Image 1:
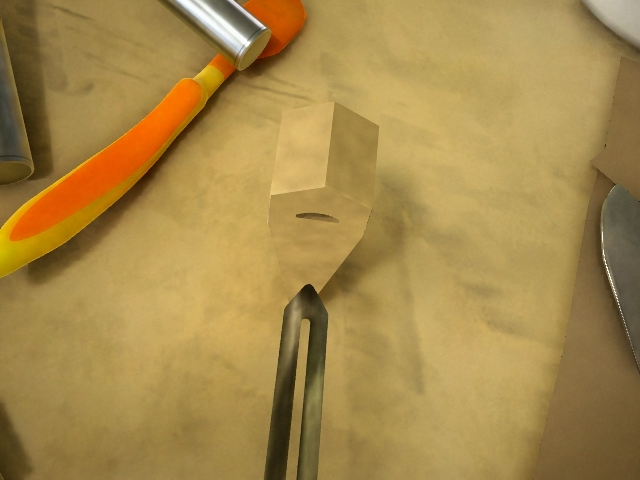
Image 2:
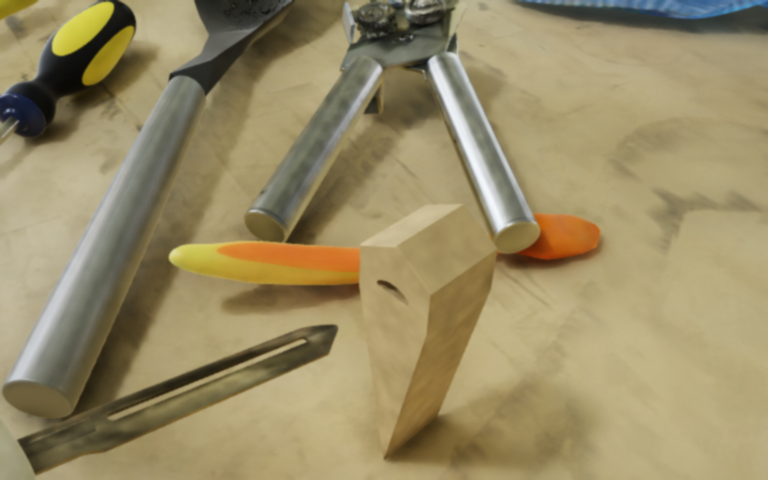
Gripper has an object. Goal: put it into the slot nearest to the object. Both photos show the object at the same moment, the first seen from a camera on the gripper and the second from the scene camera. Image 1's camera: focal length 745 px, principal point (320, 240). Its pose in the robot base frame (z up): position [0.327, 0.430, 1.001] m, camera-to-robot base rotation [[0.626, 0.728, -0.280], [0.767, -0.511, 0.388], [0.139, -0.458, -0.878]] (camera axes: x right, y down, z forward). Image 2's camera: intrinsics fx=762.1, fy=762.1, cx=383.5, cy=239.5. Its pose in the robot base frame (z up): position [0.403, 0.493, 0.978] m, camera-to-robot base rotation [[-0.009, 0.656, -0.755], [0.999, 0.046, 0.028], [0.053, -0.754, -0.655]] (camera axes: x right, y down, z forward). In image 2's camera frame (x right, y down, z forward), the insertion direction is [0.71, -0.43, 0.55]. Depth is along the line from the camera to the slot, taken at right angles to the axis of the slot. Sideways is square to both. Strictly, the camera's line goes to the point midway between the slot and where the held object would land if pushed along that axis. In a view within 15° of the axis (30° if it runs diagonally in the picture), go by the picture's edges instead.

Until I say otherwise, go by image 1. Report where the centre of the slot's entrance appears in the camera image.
(318, 216)

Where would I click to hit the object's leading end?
(309, 284)

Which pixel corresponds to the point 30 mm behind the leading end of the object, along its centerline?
(295, 405)

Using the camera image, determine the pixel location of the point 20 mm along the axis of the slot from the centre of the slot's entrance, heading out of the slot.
(309, 294)

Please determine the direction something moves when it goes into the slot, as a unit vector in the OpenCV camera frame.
[0.10, -0.88, 0.47]

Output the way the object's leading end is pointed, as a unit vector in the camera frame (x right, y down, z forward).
[0.08, -0.75, 0.65]

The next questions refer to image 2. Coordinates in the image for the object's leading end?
(337, 327)

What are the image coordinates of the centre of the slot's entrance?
(392, 290)

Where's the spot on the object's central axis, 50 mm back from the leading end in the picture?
(133, 417)

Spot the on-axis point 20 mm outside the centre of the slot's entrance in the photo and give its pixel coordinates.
(329, 332)

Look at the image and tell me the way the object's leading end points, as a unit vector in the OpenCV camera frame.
[0.69, -0.25, 0.67]

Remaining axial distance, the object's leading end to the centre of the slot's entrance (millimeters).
17 mm

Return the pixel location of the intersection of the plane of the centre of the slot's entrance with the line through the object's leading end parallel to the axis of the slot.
(392, 290)

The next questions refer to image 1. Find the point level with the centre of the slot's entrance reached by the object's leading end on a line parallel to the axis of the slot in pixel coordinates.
(317, 217)

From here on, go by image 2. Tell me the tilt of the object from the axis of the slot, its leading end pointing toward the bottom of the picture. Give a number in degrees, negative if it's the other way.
8

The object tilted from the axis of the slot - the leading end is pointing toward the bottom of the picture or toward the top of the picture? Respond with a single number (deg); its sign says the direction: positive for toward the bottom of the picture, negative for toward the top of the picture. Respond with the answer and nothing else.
8

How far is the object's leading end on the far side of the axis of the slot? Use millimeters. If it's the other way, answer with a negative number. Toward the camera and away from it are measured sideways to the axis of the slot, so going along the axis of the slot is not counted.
0

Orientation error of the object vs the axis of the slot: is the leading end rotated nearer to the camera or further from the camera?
Further
